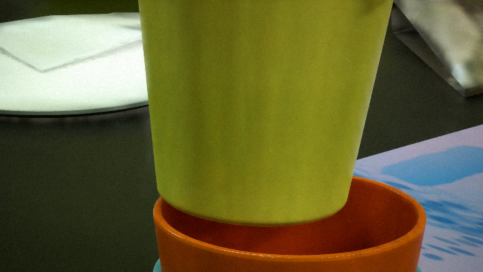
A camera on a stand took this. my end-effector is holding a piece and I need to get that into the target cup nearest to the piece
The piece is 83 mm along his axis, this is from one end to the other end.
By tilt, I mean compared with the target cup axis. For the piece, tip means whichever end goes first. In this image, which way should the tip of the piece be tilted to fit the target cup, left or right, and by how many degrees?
Right, 2 degrees

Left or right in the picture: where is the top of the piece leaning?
Right

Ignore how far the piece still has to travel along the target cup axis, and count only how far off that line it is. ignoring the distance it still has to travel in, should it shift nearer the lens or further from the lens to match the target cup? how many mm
nearer the lens, 6.2 mm

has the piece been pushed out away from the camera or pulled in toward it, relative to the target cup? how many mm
pushed out away from the camera, 6.2 mm
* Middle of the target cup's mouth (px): (290, 209)
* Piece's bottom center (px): (251, 196)
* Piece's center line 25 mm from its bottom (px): (257, 113)
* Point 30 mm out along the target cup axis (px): (292, 108)
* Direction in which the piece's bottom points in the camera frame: [-0.06, 0.95, 0.29]
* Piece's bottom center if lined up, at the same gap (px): (290, 204)
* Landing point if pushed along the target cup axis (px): (251, 201)
